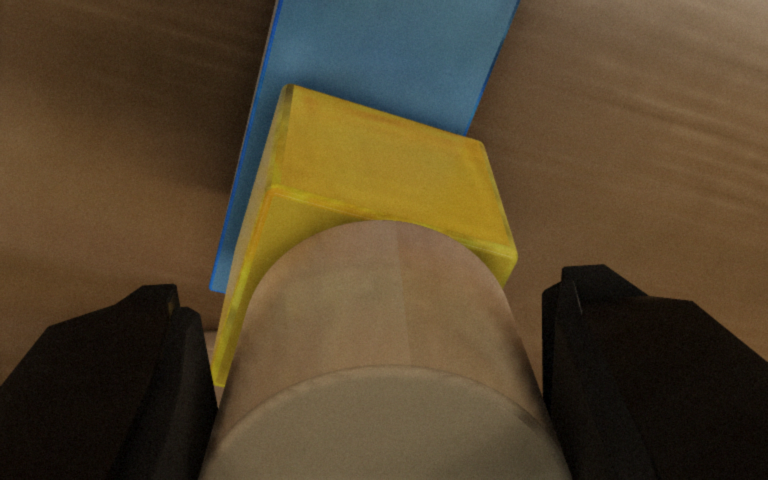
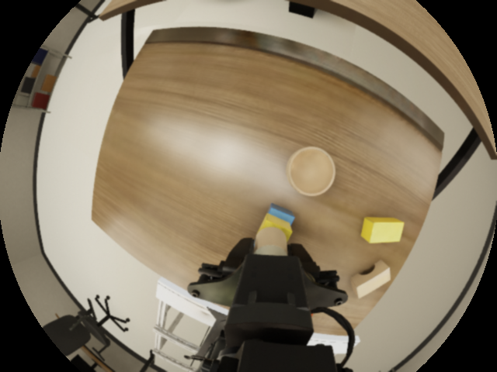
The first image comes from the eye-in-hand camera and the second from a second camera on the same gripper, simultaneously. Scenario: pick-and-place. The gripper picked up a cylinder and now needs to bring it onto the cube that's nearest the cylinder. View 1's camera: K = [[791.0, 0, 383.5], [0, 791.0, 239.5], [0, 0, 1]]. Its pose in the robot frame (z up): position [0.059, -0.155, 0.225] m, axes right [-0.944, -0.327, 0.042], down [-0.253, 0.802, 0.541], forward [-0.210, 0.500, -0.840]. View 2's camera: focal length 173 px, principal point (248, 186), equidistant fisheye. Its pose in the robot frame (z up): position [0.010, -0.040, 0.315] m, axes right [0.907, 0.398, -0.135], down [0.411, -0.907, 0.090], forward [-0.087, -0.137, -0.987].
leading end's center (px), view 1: (378, 343)
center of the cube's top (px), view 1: (357, 324)
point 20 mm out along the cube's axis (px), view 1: (360, 457)
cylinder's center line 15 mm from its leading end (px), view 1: (382, 422)
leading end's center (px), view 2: (270, 239)
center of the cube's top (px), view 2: (273, 238)
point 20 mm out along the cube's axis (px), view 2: (273, 246)
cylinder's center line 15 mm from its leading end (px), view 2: (270, 248)
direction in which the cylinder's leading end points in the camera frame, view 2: [0.13, -0.28, 0.95]
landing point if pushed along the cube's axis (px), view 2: (270, 238)
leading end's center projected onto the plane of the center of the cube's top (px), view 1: (377, 322)

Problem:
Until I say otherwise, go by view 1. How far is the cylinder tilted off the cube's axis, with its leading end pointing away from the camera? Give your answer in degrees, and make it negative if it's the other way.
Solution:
11

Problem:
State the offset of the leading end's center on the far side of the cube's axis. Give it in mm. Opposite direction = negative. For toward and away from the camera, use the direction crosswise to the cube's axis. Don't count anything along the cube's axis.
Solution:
0

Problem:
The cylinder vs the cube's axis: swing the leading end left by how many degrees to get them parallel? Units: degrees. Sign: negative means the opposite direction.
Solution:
1

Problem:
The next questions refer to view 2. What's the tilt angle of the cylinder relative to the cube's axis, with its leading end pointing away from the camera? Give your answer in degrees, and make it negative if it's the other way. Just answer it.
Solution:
-11

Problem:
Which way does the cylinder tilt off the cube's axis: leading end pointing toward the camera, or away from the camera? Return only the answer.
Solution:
toward
